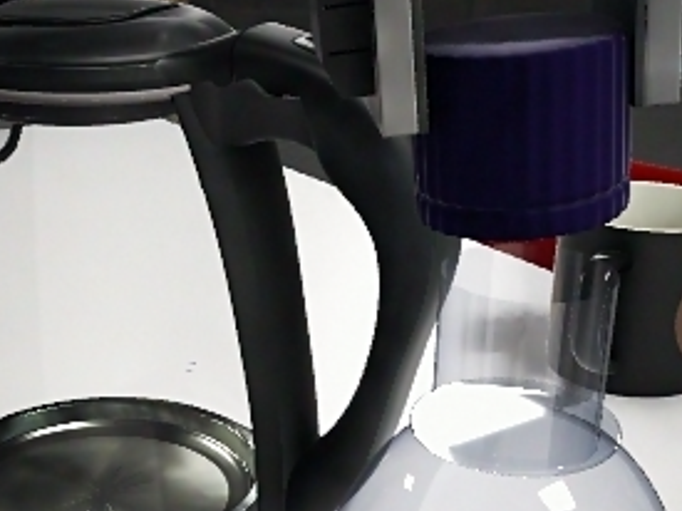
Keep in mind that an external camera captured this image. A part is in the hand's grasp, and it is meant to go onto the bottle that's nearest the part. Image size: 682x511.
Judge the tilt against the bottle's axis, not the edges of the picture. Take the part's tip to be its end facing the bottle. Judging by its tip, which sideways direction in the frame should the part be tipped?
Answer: Left
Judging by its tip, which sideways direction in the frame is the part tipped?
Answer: Right
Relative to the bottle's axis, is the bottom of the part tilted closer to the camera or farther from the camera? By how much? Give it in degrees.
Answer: 2° farther
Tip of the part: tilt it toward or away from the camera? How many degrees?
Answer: Toward, 2°
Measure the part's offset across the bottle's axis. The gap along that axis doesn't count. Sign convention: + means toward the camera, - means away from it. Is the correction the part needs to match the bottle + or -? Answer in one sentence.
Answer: The correction is +.
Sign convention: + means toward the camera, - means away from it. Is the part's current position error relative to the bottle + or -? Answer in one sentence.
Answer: The error is -.
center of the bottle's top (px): [514, 419]
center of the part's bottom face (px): [520, 208]
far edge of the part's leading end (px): [523, 177]
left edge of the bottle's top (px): [409, 409]
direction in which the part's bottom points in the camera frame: [0.13, 0.89, 0.43]
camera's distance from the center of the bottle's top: 19.7 cm
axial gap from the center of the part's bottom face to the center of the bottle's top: 31 mm
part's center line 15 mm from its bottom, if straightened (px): [530, 104]
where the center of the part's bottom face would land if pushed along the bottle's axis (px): [503, 402]
